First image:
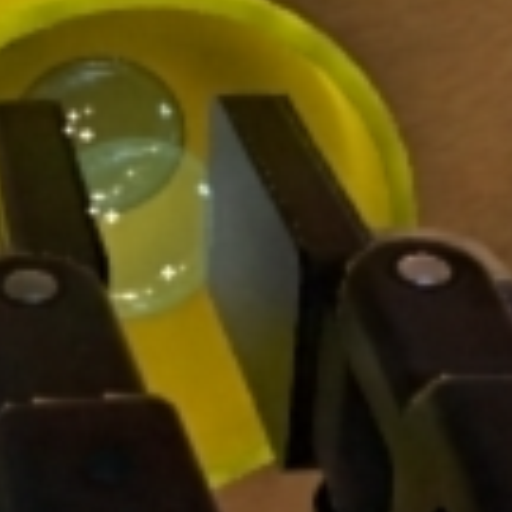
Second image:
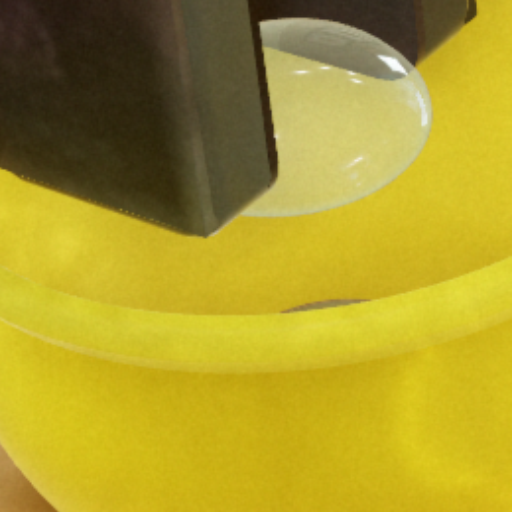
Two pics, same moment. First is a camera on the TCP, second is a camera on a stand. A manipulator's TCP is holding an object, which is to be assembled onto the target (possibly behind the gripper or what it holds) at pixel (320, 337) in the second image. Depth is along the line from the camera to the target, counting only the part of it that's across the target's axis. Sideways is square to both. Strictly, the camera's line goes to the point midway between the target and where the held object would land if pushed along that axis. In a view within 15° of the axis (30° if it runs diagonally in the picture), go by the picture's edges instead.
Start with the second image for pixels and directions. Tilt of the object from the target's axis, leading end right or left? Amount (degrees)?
left, 3 deg
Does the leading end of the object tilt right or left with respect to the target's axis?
left
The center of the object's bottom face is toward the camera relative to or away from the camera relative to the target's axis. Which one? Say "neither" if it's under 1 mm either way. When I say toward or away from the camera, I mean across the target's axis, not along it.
neither
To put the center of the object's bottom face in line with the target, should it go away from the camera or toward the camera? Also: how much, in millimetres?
toward, 0.2 mm
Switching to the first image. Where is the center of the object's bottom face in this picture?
[125, 217]
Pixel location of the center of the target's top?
[104, 158]
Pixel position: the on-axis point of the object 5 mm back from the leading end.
[133, 241]
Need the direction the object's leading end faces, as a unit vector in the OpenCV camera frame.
[-0.01, -0.43, 0.90]
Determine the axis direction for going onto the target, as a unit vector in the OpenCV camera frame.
[0.02, -0.38, 0.92]
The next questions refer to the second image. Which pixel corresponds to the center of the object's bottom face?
[289, 152]
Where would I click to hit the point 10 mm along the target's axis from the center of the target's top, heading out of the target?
[301, 222]
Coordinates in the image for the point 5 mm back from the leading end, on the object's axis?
[283, 92]
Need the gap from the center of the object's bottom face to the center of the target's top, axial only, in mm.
15.9 mm
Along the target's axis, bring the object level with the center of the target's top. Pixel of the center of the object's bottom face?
[319, 335]
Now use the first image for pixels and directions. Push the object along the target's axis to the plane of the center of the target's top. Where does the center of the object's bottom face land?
[105, 157]
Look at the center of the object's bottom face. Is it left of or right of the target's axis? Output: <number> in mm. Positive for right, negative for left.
+0.2
